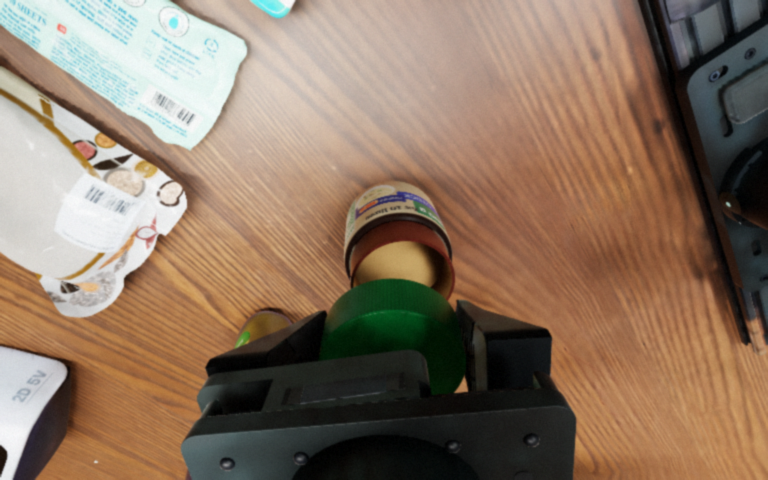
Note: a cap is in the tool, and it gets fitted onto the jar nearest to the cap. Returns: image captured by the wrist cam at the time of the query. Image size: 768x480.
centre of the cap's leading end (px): (391, 334)
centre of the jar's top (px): (403, 284)
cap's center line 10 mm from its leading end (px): (391, 348)
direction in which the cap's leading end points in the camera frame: [0.00, -0.48, 0.88]
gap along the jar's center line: 29.4 mm
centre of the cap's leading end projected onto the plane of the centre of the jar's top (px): (387, 298)
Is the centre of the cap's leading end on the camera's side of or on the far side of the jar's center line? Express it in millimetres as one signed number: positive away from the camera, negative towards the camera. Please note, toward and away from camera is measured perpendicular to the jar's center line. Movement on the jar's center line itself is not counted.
7.8
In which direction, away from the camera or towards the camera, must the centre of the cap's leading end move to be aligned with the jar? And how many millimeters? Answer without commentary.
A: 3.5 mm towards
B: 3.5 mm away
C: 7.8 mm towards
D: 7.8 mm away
C
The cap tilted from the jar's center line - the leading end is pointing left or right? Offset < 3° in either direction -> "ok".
right
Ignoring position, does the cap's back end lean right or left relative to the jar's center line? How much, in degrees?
left, 4°
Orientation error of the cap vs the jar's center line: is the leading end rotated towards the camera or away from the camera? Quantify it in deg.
away, 1°
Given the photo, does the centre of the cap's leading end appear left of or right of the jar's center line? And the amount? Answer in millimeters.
left, 10.2 mm
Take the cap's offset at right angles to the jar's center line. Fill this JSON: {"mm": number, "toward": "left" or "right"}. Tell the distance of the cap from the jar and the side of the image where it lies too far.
{"mm": 10.2, "toward": "left"}
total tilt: 4°
